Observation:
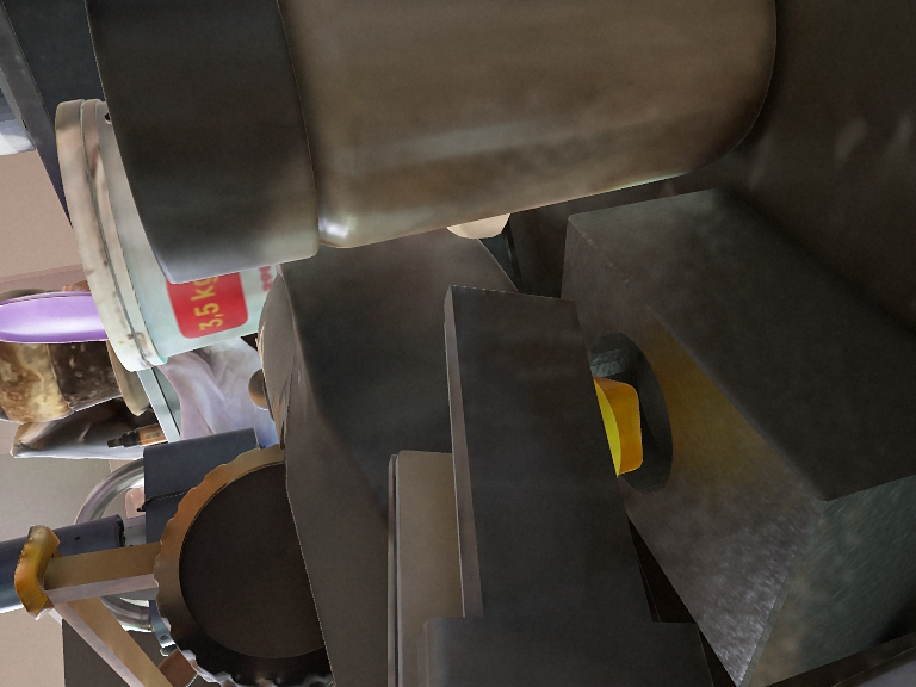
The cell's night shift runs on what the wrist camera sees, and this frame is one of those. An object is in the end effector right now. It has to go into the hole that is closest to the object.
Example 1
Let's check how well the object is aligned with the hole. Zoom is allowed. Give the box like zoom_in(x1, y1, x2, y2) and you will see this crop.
zoom_in(450, 260, 800, 610)
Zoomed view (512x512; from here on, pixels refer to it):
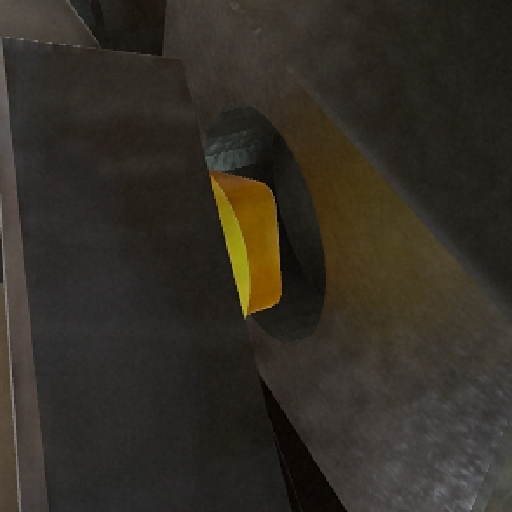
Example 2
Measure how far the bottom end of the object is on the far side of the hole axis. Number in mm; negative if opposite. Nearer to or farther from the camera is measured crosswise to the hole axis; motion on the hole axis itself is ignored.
0
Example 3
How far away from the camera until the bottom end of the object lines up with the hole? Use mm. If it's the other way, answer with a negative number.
0
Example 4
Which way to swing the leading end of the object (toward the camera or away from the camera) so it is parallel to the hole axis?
Toward
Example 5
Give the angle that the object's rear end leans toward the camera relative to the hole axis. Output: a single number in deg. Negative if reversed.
+11
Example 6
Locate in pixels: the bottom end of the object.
(240, 234)
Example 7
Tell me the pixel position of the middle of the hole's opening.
(258, 223)
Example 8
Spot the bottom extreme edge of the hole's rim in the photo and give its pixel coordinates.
(293, 344)
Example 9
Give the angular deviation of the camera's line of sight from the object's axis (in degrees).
55°
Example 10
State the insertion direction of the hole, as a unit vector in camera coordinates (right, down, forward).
[0.95, -0.21, 0.24]
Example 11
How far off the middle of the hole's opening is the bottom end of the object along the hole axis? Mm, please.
2 mm
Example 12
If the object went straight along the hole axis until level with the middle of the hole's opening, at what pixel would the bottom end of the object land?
(259, 229)
